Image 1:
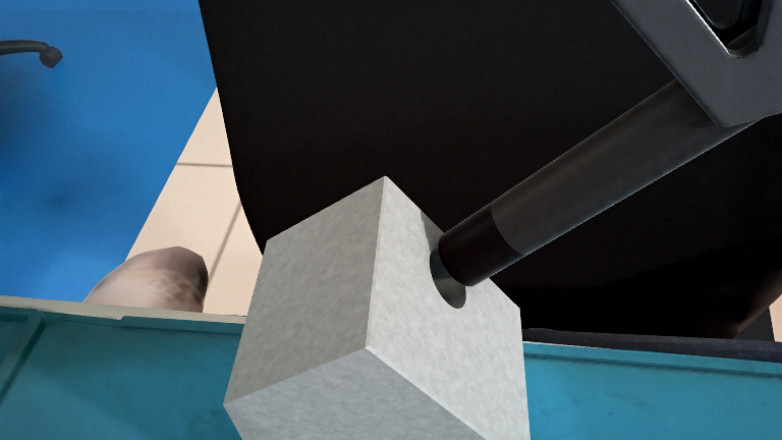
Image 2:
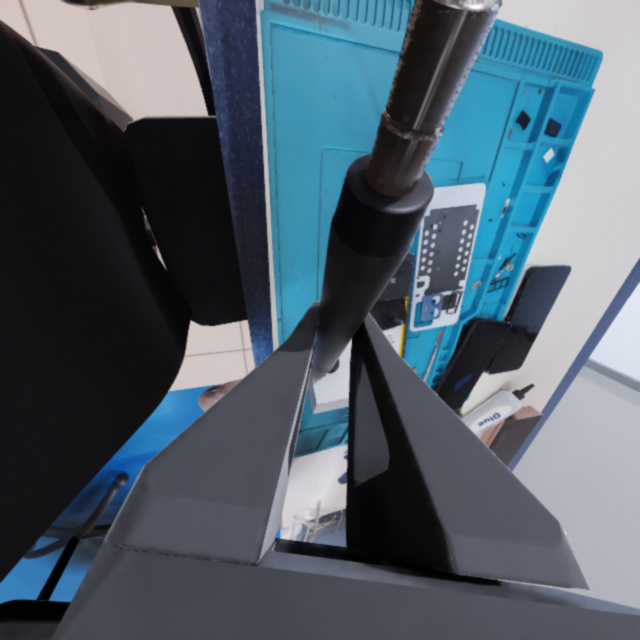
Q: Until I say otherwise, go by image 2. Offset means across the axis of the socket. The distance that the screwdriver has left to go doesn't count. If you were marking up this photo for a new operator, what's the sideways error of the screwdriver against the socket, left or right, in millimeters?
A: Left, 3.8 mm
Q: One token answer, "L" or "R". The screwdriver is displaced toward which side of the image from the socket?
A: L
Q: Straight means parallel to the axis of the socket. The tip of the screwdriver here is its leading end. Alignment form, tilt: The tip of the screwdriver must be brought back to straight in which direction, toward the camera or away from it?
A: The tip must be brought back 8° toward the camera.
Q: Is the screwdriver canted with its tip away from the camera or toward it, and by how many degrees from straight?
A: Tip away from the camera, 8°
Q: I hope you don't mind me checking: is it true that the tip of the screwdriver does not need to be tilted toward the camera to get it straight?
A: No
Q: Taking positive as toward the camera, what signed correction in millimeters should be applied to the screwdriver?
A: -2.4 mm
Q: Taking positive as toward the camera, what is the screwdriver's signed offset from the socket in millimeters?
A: +2.4 mm
